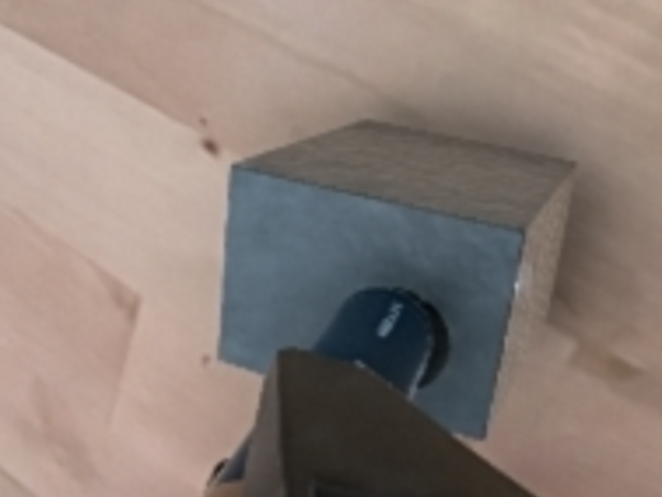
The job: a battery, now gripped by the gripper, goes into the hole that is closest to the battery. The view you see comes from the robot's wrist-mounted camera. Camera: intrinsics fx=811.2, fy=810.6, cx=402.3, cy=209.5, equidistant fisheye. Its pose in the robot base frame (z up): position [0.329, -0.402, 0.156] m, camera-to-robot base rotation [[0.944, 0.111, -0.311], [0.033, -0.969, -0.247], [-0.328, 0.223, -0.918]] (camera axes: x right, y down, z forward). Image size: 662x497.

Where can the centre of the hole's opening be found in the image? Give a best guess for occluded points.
[396, 340]
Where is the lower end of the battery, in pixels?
[384, 332]
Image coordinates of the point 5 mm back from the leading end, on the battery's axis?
[374, 348]
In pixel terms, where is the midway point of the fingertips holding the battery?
[292, 430]
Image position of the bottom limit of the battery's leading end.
[385, 376]
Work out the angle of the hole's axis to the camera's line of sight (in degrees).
30°
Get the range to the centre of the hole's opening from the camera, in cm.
11.7 cm
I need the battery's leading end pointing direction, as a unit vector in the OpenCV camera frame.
[0.23, -0.30, 0.93]
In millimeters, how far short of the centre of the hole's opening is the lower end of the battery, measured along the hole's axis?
4 mm
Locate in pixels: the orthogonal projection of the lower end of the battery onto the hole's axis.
[387, 349]
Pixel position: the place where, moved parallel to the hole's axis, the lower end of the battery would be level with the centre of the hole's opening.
[393, 323]
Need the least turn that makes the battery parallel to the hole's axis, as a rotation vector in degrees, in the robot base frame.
[-4, -6, 0]
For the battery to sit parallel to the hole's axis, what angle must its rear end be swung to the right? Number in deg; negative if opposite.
-6
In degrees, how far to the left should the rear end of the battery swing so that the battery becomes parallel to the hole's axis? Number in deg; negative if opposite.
6
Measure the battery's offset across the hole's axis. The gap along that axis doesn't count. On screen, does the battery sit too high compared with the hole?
Yes
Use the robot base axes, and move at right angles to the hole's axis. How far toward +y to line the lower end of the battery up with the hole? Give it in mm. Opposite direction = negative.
-3
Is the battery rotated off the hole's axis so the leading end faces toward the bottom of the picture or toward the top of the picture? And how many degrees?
Up, 4°
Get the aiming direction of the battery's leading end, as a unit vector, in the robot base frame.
[-0.11, 0.07, -0.99]
